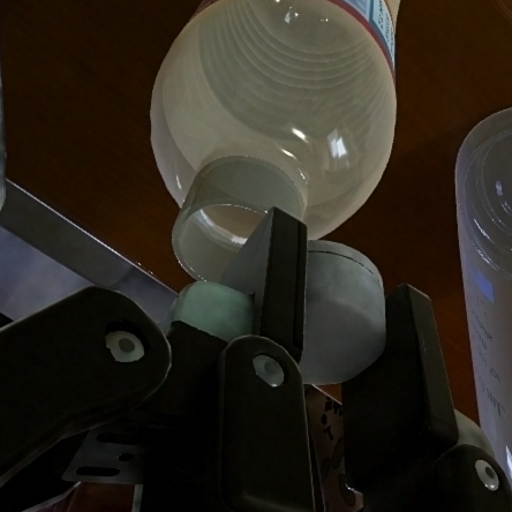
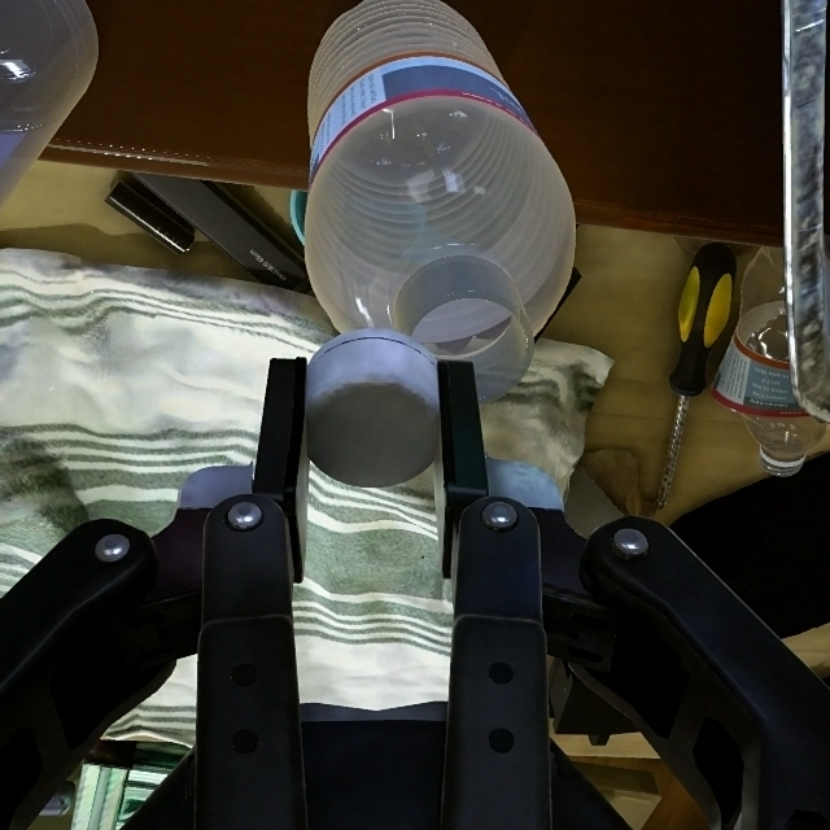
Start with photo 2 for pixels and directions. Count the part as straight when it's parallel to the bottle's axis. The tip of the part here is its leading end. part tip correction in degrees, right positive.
-4
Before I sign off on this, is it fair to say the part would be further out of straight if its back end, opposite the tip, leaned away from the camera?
Yes
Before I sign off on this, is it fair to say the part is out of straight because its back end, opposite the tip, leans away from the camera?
Yes
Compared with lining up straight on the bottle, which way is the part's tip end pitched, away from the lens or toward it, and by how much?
Toward the lens, 2°
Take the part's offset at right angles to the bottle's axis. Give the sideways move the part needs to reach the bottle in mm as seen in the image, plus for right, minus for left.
+19 mm
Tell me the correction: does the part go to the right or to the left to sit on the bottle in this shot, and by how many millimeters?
To the right, 19 millimeters
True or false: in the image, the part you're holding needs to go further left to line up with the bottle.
False
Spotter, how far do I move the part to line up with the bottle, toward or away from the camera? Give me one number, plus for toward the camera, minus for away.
+2 mm
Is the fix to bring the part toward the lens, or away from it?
Toward the lens, 2 mm.
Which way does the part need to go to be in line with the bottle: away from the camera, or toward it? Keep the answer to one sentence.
It needs to go toward the camera.
